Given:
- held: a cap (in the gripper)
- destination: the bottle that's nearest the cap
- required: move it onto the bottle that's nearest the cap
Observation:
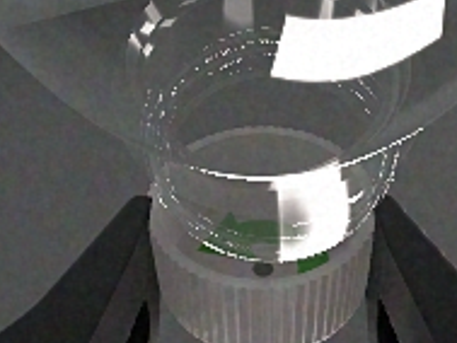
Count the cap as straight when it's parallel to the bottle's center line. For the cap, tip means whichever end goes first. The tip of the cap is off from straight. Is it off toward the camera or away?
away

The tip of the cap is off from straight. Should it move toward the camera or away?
toward

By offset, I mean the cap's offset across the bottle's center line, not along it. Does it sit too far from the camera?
Yes.

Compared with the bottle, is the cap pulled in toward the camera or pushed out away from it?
Pushed out

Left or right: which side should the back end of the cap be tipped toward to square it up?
Right

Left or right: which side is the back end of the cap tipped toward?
Left

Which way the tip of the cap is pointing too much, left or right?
It points too much to the right.

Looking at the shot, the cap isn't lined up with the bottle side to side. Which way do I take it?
Right

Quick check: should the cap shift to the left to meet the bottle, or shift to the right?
It should shift to the right.

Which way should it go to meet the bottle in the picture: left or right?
Right
